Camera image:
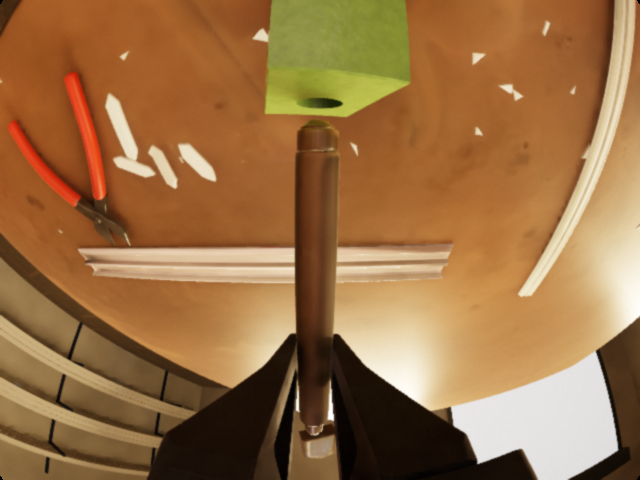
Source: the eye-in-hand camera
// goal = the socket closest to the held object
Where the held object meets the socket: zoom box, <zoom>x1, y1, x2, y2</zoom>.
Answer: <zoom>210, 50, 420, 260</zoom>
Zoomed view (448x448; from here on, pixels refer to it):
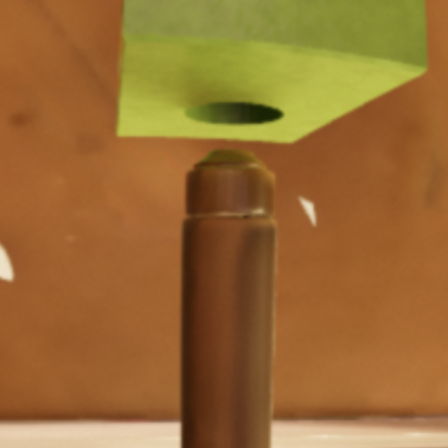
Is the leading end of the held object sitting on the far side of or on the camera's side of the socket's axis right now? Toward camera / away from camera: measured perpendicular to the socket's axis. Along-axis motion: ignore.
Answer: Camera's side
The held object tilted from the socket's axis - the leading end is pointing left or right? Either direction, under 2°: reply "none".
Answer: none
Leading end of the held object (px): (230,151)
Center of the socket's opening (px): (233,114)
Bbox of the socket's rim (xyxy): [183, 102, 283, 124]
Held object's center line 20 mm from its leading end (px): (228,284)
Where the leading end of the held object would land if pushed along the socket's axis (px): (231,107)
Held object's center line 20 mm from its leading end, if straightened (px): (228,284)
